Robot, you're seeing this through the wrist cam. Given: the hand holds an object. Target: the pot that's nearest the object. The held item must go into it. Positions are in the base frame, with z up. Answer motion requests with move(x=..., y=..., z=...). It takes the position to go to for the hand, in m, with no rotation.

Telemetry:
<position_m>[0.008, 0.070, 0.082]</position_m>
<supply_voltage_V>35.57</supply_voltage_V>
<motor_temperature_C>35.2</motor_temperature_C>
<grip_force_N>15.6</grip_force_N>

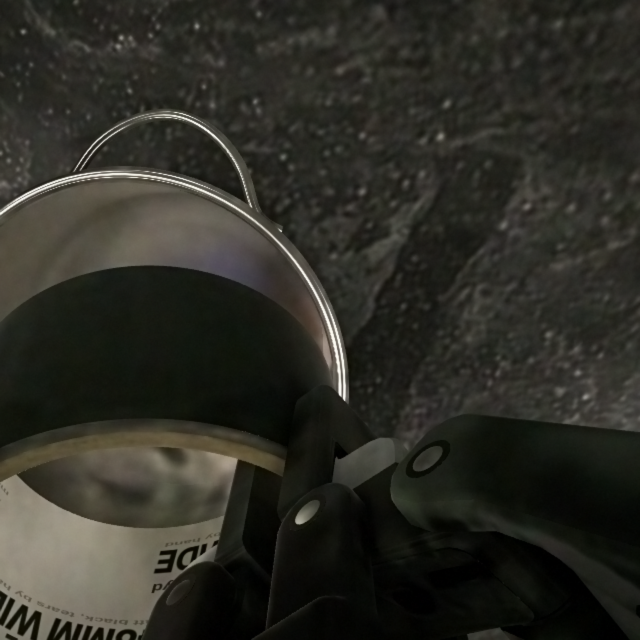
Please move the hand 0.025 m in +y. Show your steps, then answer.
Now at [0.008, 0.070, 0.082]
Move by [0.000, 0.025, 0.000]
x: 0.008 + 0.000 = 0.008
y: 0.070 + 0.025 = 0.095
z: 0.082 + 0.000 = 0.082
Answer: move(x=0.008, y=0.095, z=0.082)
